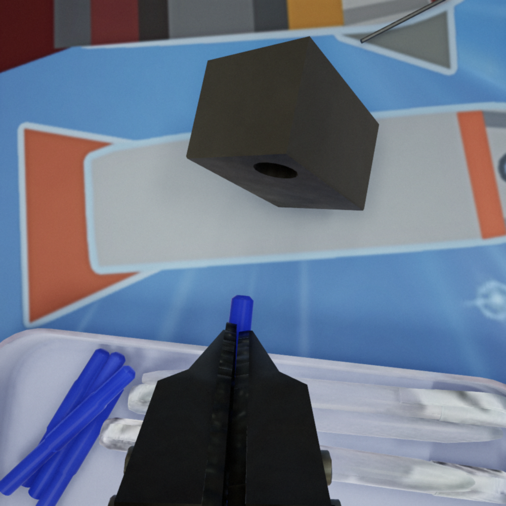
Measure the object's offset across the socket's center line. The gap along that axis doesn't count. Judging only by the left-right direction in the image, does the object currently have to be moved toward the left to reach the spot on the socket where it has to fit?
No

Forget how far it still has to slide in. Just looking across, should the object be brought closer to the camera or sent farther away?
farther away

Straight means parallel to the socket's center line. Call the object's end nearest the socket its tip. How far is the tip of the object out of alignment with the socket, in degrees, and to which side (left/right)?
5 degrees, left

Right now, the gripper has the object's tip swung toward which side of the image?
Left

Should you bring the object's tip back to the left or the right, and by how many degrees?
The right, 5°
